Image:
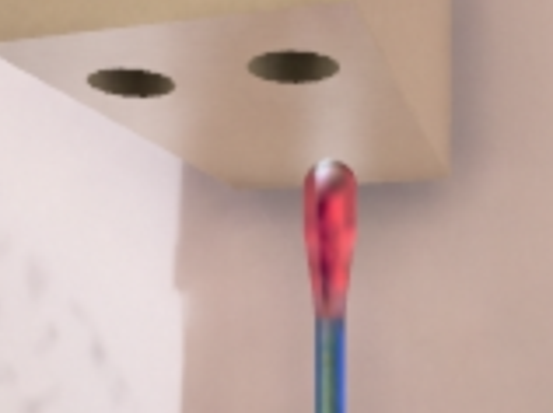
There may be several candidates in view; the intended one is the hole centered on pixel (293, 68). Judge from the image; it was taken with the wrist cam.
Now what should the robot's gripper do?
Move the held object 4.0 mm left and 6.7 mm closer to the camera. Then slide it straight in.
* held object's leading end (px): x=329, y=160
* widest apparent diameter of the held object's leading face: 44 px
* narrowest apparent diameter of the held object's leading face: 11 px
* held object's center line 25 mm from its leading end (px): x=330, y=383
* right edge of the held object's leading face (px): x=352, y=159
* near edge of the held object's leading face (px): x=330, y=154
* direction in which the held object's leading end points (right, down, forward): [0.00, -1.00, 0.00]
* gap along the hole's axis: 7.9 mm
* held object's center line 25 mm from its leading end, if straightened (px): x=328, y=383
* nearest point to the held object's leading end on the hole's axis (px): x=292, y=144
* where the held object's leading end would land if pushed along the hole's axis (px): x=330, y=88
